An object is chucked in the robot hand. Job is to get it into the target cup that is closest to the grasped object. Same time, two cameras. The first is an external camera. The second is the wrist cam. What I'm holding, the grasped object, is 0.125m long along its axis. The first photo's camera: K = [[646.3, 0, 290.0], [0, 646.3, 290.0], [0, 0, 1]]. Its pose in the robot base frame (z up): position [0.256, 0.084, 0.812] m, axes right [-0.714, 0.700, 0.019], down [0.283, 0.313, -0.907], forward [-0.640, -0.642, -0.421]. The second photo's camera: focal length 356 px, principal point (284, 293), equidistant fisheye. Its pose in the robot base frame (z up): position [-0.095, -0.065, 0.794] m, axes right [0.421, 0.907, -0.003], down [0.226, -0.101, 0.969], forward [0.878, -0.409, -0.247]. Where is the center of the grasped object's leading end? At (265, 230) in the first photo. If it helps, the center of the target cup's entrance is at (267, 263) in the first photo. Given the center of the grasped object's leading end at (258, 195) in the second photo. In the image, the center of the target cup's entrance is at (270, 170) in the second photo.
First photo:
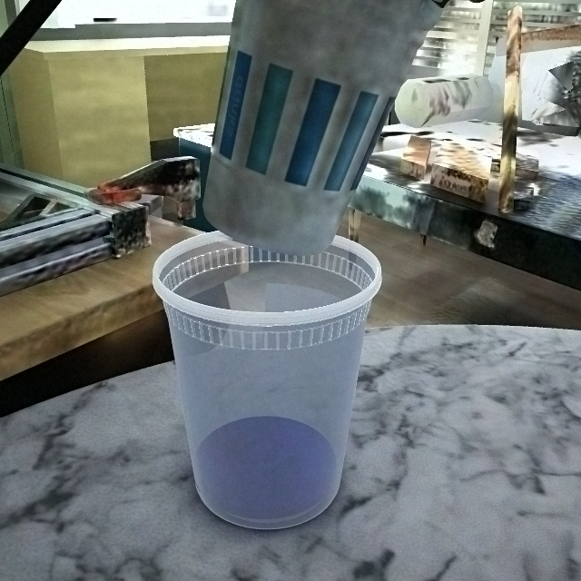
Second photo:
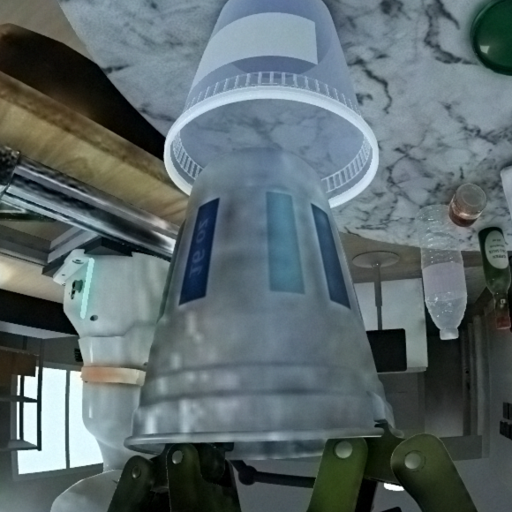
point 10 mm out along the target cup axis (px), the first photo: (267, 245)
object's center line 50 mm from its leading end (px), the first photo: (294, 134)
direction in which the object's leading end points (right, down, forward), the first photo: [-0.29, 0.88, 0.36]
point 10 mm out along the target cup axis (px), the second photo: (270, 186)
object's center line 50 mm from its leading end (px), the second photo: (259, 275)
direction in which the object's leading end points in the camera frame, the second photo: [-0.05, -0.86, 0.50]
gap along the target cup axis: 16.1 mm
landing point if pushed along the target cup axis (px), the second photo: (259, 170)
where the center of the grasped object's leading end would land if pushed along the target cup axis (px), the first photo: (265, 259)

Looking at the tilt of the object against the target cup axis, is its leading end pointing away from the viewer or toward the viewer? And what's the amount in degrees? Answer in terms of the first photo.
toward, 2.0 degrees

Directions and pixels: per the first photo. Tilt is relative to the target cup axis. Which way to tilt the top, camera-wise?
Toward the camera.

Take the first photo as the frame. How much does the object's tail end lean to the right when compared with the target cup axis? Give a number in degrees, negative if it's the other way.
+16.1

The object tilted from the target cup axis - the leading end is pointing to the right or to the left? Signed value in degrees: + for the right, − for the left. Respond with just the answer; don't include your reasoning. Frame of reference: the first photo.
-16.1

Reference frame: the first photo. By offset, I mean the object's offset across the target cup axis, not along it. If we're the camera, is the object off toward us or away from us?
away from us

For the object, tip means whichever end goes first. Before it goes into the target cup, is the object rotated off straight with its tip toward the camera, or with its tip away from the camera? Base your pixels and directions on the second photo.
It's rotated with its tip away from the camera.

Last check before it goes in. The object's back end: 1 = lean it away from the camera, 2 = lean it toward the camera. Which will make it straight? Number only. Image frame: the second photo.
1
